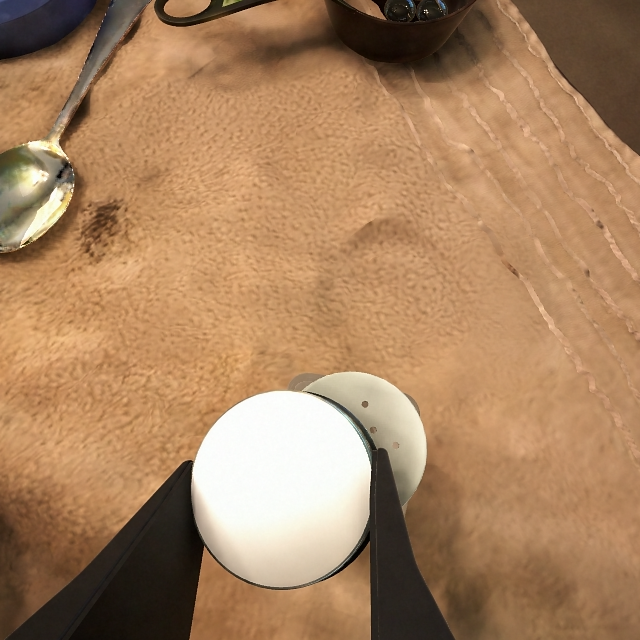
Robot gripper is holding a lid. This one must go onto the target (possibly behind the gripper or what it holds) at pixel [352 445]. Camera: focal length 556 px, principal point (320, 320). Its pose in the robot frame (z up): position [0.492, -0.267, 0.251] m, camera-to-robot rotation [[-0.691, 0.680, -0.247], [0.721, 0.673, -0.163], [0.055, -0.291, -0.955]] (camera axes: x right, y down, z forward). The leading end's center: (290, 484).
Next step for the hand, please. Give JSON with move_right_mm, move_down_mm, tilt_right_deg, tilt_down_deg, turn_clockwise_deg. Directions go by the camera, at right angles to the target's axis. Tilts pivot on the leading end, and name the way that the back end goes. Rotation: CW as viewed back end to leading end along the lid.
{"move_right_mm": 15.8, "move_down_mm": -9.7, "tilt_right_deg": 13, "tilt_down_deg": -2, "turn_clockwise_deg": 0}

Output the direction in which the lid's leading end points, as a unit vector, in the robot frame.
[-0.18, 0.15, -0.97]

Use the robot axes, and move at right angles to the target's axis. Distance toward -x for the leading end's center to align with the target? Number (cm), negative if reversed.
1.79

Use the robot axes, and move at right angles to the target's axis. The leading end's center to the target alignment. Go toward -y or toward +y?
+y

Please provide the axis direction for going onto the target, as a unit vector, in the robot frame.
[0.00, 0.00, -1.00]

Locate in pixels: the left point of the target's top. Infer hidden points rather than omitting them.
(276, 444)

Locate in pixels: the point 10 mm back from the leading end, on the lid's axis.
(279, 485)

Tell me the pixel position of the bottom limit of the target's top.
(354, 525)

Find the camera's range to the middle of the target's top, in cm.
14.6 cm

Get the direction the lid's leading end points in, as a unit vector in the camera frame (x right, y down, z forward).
[0.18, 0.26, 0.95]

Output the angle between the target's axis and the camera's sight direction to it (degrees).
8

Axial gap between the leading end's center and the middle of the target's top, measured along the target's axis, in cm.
Hard to tell from nearly end-on: about 0.10 to 1.70 cm. A look from the side would settle it.

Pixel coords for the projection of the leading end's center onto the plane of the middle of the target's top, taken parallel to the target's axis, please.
(290, 484)
